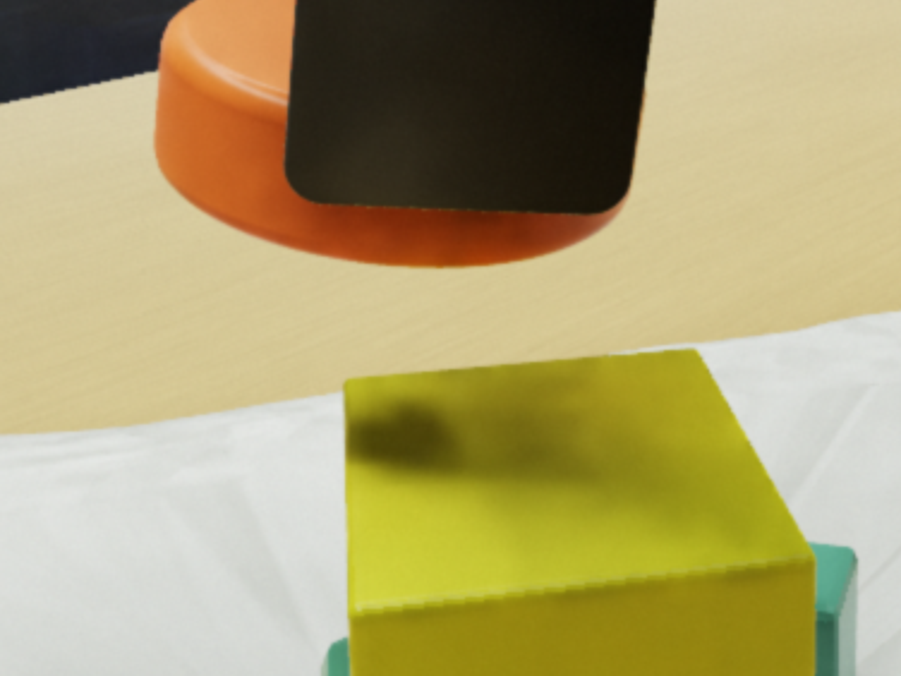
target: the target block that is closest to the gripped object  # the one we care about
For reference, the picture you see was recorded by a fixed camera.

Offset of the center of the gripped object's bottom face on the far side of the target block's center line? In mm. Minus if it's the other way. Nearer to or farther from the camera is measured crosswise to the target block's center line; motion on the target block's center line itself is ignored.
14.0
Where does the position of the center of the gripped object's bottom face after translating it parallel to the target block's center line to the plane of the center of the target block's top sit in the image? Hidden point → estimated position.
x=405, y=385
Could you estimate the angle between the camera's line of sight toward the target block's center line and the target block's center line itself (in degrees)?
64.6 deg
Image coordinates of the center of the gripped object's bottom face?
x=397, y=173
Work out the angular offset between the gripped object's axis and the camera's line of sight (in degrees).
67.8 deg
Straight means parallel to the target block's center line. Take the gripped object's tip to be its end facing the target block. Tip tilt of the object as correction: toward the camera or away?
As correction, the tip should be tilted 6.3° toward the camera.
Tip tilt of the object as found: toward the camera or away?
As found, the tip is tilted 6.3° away from the camera.
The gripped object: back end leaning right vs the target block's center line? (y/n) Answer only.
Yes
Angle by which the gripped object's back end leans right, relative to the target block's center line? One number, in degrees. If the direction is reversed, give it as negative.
8.4
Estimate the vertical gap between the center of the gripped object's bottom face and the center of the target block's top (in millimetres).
17.4 mm
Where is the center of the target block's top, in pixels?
x=552, y=454
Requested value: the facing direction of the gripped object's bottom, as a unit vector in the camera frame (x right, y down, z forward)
[-0.16, 0.95, 0.27]
